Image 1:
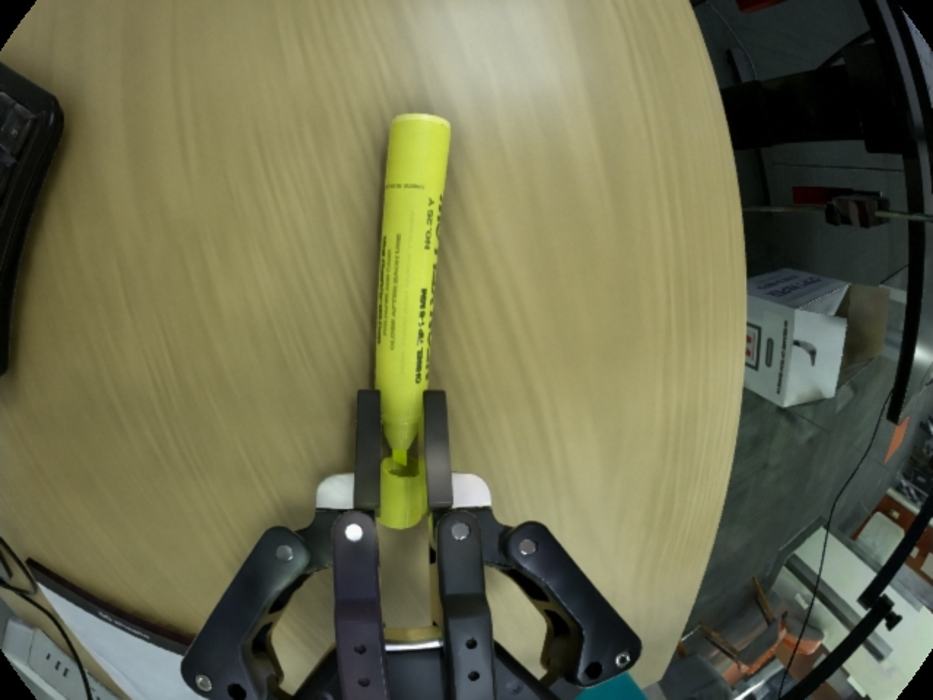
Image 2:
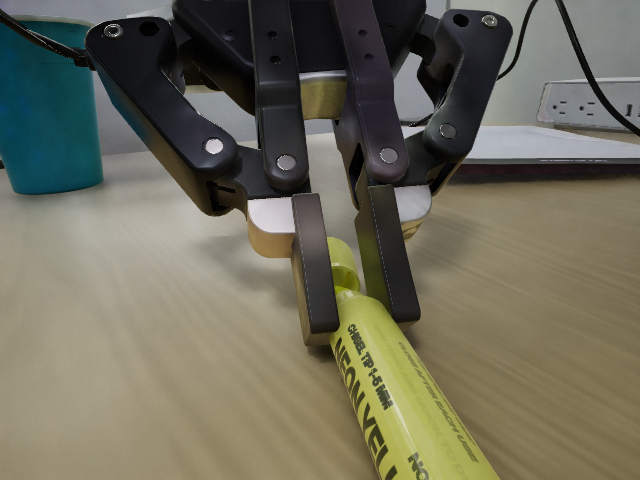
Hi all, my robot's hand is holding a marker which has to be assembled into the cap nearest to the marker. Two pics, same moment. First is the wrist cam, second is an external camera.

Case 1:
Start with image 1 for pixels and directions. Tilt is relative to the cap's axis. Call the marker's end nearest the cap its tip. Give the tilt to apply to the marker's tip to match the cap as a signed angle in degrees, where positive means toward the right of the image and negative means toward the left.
-3.6°
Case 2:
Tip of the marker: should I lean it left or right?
Left.
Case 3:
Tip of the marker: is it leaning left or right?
Right.
